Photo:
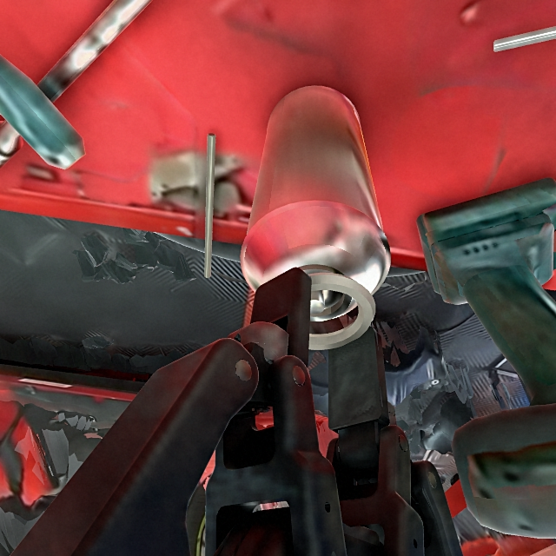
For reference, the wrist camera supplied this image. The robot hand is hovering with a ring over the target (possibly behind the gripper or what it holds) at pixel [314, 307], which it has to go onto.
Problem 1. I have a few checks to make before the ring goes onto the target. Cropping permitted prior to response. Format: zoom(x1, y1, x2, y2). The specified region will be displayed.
zoom(220, 220, 400, 400)
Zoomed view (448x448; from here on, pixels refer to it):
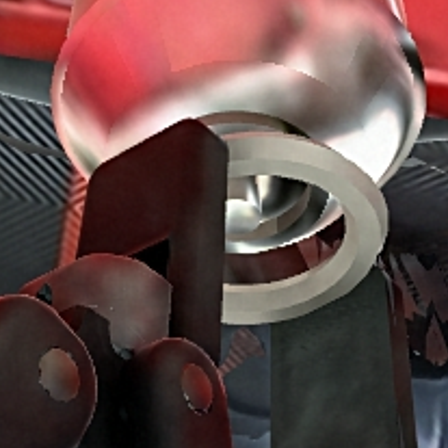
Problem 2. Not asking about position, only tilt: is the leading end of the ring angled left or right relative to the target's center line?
left
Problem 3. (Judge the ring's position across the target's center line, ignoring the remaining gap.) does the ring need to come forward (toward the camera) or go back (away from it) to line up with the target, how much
back, 2.2 mm
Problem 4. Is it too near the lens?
Yes
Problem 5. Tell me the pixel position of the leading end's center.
(250, 221)
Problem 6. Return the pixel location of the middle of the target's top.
(236, 217)
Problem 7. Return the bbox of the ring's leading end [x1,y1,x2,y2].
[122, 127, 380, 299]
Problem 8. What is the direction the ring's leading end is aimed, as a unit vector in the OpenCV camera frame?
[0.00, -0.69, 0.72]
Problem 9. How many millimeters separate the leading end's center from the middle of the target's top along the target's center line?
2.9 mm
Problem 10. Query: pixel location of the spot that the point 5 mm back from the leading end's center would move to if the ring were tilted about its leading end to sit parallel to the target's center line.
(250, 245)
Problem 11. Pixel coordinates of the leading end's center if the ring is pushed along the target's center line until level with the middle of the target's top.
(250, 207)
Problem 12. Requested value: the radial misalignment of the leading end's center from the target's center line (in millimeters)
3.1 mm
